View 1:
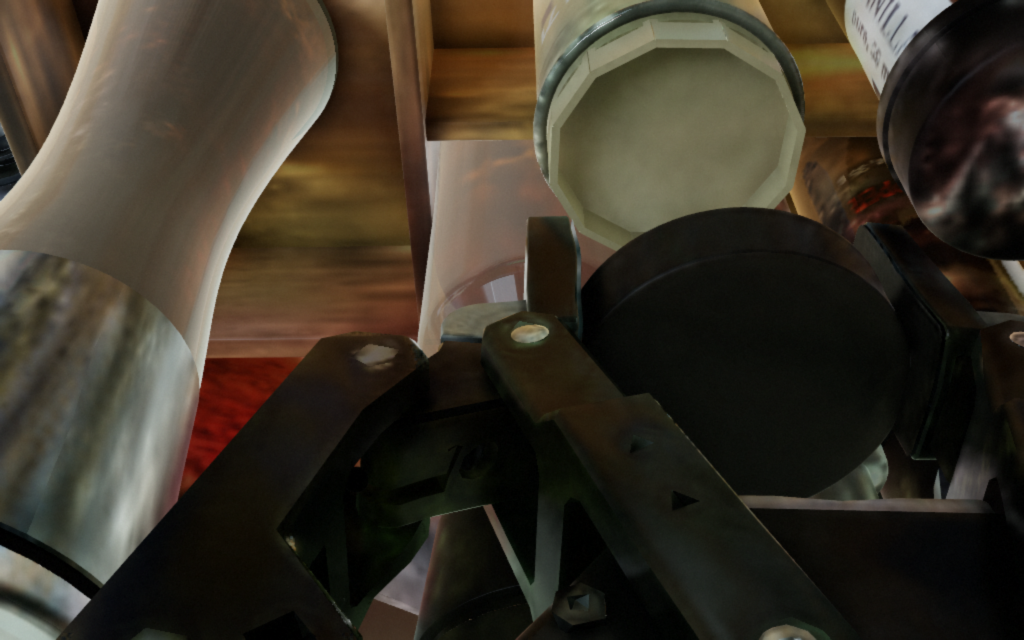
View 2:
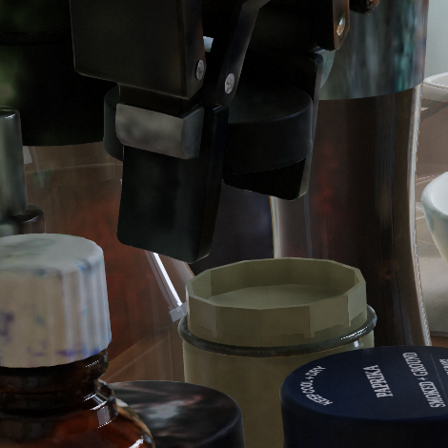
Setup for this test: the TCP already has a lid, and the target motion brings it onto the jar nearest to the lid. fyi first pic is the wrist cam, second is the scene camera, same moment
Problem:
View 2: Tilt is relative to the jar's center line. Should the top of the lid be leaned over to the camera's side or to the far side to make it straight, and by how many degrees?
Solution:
To the far side, 2.2 degrees.
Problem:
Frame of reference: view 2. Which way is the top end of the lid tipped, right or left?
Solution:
It's tipped right.
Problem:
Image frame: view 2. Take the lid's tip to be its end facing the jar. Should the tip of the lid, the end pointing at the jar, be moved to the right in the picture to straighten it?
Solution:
Yes
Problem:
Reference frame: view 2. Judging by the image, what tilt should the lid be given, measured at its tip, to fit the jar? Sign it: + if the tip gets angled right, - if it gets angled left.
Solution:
3.9°
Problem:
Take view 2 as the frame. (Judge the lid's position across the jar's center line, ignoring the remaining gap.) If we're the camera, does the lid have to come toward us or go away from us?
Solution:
toward us
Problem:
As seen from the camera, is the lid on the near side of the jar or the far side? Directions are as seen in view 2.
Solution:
far
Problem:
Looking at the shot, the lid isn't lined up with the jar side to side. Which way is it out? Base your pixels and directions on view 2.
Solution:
Left
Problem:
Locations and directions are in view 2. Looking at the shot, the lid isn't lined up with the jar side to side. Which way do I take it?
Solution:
Right
